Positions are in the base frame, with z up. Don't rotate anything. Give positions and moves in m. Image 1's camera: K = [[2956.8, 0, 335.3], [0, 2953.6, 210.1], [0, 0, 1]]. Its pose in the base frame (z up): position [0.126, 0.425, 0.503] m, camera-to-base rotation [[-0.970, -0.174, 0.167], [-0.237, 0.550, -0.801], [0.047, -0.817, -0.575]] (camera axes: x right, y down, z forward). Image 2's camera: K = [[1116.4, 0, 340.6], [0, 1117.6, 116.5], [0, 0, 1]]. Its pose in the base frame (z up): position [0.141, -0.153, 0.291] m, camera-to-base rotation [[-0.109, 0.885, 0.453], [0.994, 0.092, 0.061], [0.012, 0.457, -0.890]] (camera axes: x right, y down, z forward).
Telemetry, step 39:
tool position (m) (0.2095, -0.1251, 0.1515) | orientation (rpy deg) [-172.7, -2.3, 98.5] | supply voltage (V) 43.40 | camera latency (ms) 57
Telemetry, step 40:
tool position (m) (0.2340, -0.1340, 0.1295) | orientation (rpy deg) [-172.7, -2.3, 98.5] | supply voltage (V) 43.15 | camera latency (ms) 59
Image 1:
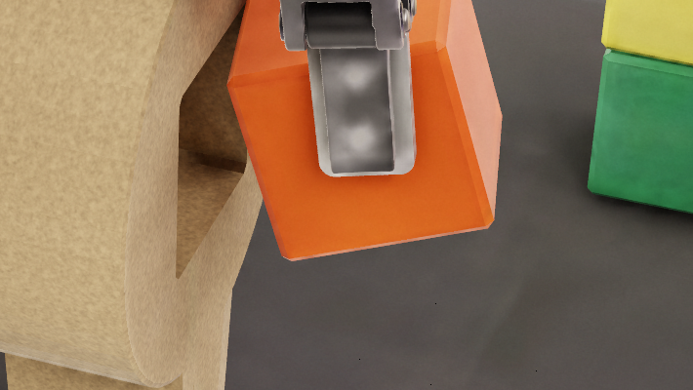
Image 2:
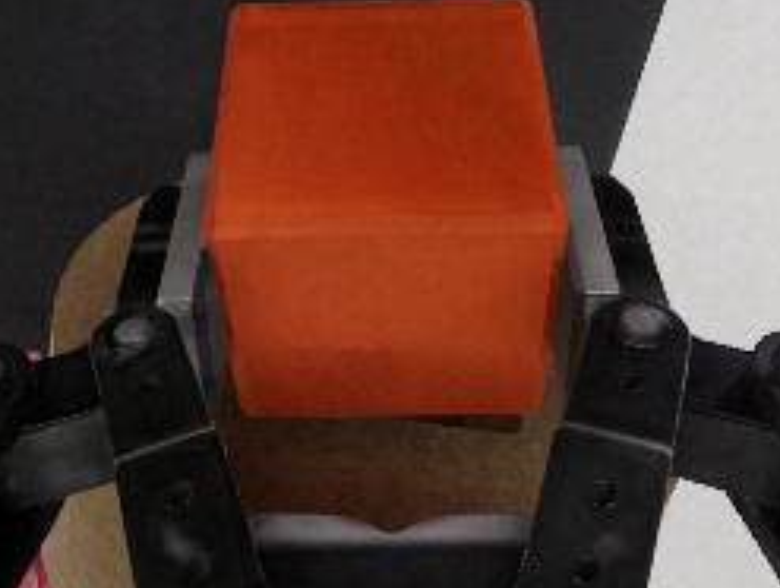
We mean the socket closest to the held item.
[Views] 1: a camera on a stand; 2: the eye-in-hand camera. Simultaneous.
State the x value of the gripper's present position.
0.2340 m

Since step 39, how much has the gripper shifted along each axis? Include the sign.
(0.0245, -0.0089, -0.0220)
